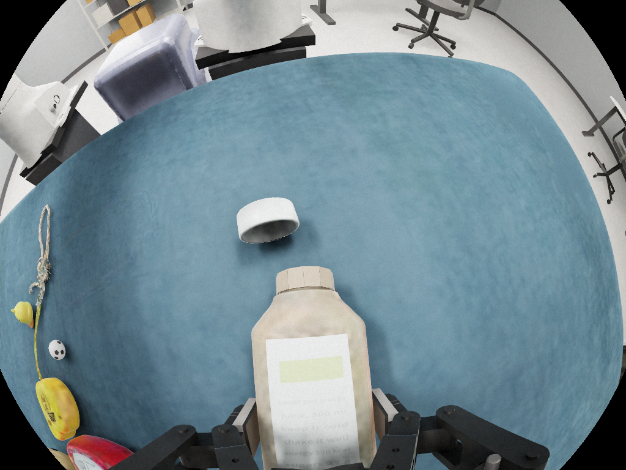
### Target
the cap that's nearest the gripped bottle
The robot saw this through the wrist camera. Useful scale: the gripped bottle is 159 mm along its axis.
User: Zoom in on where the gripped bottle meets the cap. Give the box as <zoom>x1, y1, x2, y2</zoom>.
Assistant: <zoom>160, 90, 540, 470</zoom>
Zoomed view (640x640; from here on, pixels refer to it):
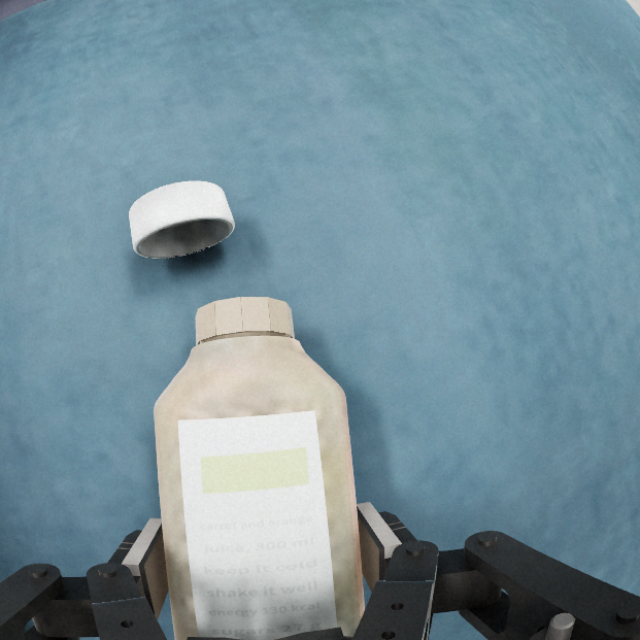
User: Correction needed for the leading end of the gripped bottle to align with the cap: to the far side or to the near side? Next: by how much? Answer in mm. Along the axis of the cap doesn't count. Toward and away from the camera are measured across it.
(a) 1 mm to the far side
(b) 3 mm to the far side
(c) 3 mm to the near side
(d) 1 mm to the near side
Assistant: b
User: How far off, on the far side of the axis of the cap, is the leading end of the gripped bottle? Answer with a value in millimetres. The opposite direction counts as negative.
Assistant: -3
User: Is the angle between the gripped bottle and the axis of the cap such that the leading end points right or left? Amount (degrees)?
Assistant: Right, 12 degrees
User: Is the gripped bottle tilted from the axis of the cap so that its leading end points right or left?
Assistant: Right
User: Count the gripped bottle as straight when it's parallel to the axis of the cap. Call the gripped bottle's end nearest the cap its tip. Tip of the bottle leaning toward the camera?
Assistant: No
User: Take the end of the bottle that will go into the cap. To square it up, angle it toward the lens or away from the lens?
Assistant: Toward the lens
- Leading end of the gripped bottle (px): (243, 313)
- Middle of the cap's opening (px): (185, 239)
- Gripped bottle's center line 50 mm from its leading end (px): (253, 450)
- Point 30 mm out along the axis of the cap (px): (203, 312)
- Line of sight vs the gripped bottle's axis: 72 degrees
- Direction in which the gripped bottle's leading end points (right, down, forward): [-0.08, -0.88, 0.47]
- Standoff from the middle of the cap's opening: 35 mm
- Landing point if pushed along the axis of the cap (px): (219, 228)
